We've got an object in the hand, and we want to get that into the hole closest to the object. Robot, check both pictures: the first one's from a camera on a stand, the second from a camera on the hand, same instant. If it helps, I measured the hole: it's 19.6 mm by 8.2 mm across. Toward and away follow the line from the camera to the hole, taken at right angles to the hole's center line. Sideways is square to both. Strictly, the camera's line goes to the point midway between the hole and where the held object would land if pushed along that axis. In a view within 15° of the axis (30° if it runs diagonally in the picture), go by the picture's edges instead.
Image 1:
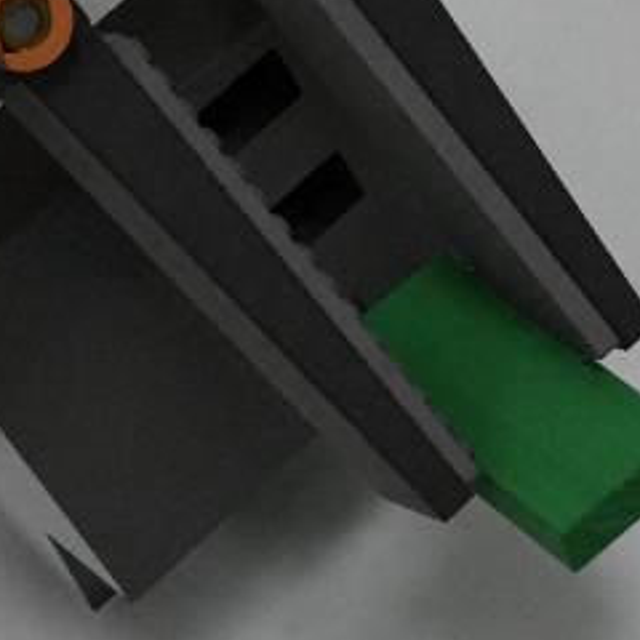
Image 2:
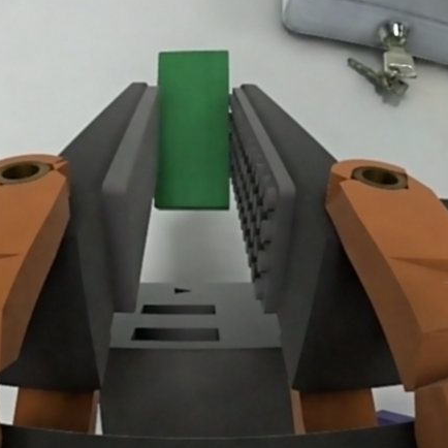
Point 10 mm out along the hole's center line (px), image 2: [178, 273]
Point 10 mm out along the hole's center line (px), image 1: [338, 249]
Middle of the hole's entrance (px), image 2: [178, 309]
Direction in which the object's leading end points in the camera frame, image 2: [-0.01, 1.00, -0.10]
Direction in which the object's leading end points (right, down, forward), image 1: [-0.60, -0.47, 0.65]
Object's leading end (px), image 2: [192, 209]
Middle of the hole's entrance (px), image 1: [294, 223]
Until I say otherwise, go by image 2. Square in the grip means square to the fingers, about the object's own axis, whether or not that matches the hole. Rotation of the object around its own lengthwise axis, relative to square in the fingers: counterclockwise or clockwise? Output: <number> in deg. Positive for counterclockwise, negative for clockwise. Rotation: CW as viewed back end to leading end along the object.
-6
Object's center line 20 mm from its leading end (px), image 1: [500, 400]
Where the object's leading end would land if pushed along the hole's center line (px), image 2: [192, 309]
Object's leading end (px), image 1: [391, 316]
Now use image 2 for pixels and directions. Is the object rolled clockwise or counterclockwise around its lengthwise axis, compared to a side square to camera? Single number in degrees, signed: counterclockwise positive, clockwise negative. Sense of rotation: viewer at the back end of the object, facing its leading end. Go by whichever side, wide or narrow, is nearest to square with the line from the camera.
-5
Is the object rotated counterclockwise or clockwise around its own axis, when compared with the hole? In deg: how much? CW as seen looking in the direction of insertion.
5° clockwise
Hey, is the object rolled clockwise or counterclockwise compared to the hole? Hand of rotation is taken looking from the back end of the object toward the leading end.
Clockwise
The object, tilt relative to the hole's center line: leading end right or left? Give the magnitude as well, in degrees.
1° left
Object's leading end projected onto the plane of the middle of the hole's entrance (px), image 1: [272, 242]
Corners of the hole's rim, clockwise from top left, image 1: [222, 252], [337, 148], [365, 194], [251, 297]
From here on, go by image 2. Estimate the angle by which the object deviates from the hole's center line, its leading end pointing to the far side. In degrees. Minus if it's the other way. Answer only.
-11
